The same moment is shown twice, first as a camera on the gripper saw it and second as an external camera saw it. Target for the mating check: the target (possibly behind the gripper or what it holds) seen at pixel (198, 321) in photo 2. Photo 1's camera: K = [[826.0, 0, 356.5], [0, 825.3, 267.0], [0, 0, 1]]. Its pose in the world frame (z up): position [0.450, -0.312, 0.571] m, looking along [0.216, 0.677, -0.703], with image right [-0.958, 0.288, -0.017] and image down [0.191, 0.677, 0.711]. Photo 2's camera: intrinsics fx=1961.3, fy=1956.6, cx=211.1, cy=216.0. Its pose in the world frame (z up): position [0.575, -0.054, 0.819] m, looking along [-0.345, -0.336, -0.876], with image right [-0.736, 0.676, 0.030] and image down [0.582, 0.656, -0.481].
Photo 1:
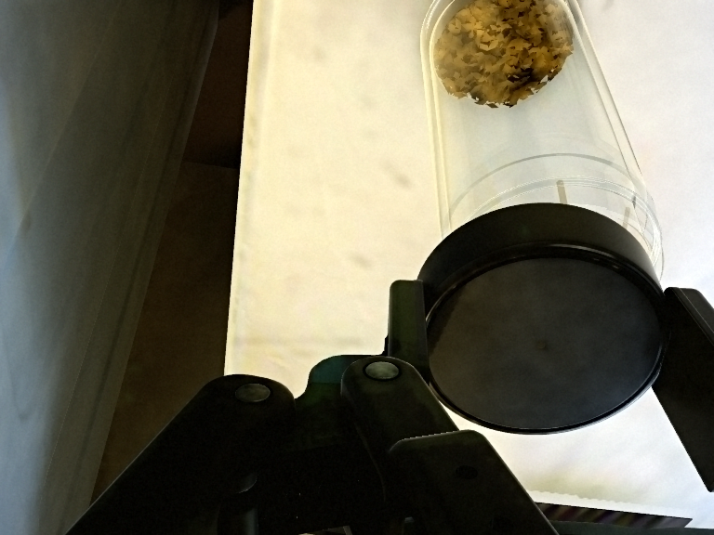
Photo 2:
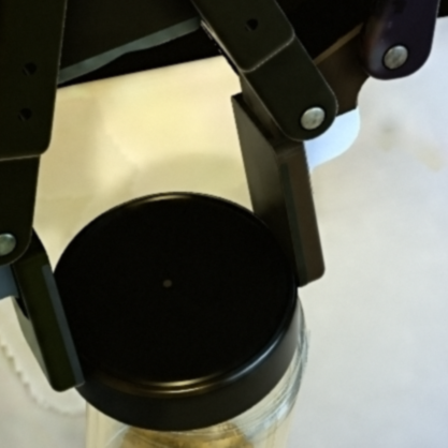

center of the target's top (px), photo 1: (556, 283)
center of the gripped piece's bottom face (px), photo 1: (532, 303)
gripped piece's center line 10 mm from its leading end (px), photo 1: (538, 335)
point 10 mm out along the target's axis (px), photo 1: (563, 318)
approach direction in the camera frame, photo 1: [0.02, -0.71, 0.70]
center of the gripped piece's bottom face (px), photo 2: (177, 327)
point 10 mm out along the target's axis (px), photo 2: (199, 300)
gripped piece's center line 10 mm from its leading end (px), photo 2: (173, 300)
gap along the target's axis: 5 mm
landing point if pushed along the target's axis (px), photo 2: (177, 337)
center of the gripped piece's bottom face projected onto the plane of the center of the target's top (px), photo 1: (529, 287)
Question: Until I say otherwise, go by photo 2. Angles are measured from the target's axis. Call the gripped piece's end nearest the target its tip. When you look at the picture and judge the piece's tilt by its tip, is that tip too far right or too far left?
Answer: The tip is too far right.
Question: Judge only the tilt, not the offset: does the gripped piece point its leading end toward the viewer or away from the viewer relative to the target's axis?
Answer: toward
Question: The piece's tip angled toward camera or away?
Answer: toward
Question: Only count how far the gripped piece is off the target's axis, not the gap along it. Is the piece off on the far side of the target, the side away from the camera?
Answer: No
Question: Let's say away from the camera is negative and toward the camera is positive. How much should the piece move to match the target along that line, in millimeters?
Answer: -4 mm
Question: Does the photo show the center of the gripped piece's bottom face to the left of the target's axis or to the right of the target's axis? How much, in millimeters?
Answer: left, 4 mm
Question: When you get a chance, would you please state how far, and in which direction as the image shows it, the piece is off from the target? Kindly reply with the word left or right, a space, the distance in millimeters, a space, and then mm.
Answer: left 4 mm
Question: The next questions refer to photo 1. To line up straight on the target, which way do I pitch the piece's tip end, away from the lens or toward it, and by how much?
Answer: Toward the lens, 9°
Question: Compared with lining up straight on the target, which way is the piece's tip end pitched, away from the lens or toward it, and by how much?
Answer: Away from the lens, 9°
